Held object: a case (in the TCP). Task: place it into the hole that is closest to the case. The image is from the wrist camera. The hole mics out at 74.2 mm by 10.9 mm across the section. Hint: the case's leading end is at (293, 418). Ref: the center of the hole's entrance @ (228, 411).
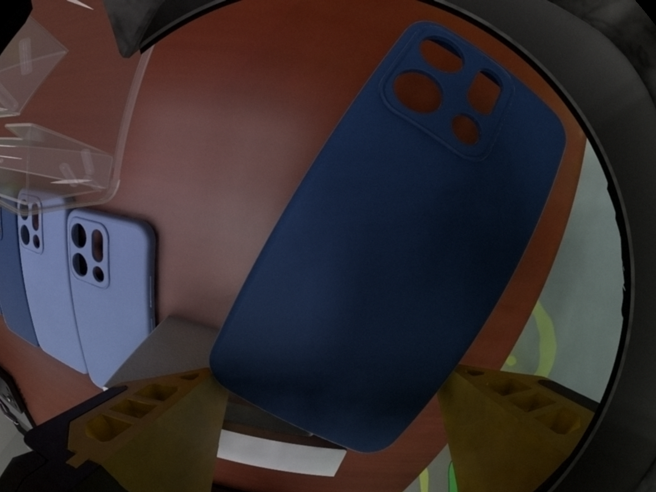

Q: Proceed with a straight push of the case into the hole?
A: Not yet. Tilt the case's back end 19° left and 7° toward the camera, pivoting on its leading end. Twist it 6° counterclockwise, as seen from its back end. Shift the case 25.4 mm left and 12.6 mm away from the camera. Then push it straight in.
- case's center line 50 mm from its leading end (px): (370, 305)
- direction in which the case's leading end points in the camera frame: [-0.51, 0.85, 0.11]
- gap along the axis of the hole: 16.2 mm
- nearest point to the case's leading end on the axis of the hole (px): (229, 385)
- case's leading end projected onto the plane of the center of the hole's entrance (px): (287, 443)
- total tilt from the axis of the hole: 20°
